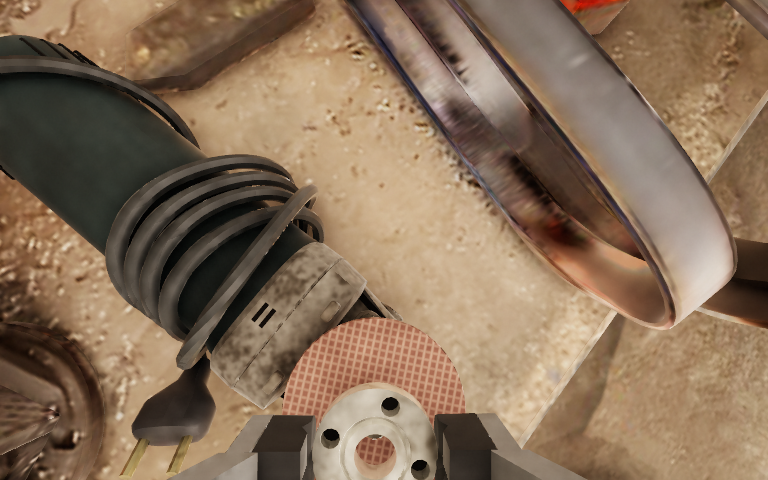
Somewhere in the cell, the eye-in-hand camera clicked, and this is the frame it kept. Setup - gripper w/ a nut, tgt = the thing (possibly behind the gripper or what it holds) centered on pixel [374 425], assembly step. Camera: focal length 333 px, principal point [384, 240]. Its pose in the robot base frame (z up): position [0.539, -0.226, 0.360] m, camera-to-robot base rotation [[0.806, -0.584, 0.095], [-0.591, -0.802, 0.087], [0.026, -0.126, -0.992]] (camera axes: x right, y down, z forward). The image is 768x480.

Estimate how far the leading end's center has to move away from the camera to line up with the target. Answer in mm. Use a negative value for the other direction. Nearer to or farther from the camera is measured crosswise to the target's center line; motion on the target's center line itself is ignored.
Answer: +4.0
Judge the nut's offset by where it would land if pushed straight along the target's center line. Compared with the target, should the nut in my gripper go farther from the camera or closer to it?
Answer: It should go farther from the camera.
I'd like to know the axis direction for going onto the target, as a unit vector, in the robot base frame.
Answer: [0.00, 0.00, -1.00]
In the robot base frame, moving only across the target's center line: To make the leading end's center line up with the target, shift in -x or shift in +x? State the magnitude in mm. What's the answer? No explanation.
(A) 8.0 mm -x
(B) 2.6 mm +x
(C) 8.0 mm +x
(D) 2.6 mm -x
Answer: D
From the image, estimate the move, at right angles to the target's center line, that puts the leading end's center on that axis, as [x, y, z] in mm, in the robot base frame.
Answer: [-2.6, -3.1, 0.0]
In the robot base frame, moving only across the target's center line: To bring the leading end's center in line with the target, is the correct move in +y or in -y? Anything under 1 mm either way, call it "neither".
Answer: -y
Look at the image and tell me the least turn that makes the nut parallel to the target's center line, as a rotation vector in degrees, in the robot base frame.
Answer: [-1, 1, 0]
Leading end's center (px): [375, 443]
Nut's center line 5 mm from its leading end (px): [375, 454]
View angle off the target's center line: 21.9°
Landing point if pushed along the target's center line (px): [375, 412]
